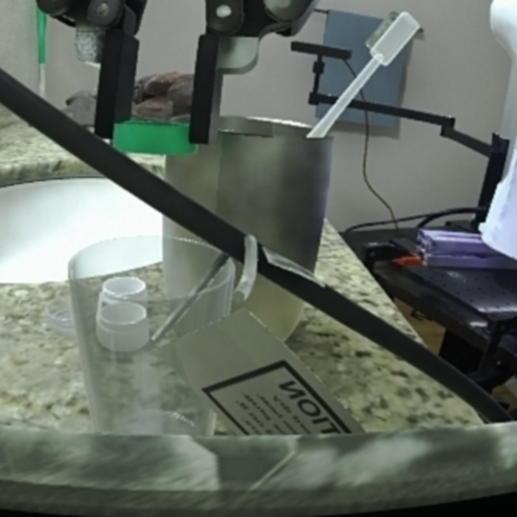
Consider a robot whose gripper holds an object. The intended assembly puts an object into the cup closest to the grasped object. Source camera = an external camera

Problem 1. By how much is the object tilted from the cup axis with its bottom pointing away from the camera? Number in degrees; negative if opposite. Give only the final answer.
-4

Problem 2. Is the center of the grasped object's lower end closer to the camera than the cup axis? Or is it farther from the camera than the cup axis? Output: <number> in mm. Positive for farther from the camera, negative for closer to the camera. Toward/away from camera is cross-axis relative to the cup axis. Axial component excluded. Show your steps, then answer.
Bottom at (154,150), cup at (151,262)
Gap along the axis ≈ 30.0 mm
Pushed straight in, it lands at (151,231)
Its miss has a component of 31.3 px farther from the camera
Scale that way ≈ 1.01 px/mm
Offset = 31.3 / 1.01 = 31.0 mm
Answer: 31.0

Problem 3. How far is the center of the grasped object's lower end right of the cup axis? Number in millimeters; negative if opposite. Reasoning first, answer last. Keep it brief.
Bottom at (154,150), cup at (151,262)
Gap along the axis ≈ 30.0 mm
Pushed straight in, it lands at (151,231)
Its miss has a component of 0.7 px left
Scale that way ≈ 2.92 px/mm
Offset = 0.7 / 2.92 = 0.2 mm
Answer: -0.2

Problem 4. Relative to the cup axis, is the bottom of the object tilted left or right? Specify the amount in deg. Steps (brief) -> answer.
Bottom at (154,150)
10 mm back along its center line: (156,121)
If it were straight, that would be at (156,122)
The difference has a component of 0.1 px right
At about 2.86 px/mm, that's 0.1 / 2.86 = 0.0 mm
Its upper end leans asin(0.0 / 10) = 0° that way
Answer: 0°

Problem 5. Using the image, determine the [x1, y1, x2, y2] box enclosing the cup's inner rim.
[72, 236, 230, 297]

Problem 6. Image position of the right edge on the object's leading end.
(197,152)

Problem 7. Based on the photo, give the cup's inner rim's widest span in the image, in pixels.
158 px

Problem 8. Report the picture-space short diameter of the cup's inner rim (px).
61 px

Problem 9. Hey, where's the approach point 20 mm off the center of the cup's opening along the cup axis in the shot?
(153,200)

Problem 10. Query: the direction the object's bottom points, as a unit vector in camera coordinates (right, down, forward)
[-0.11, 0.93, 0.34]

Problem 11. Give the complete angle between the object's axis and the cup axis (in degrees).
4°
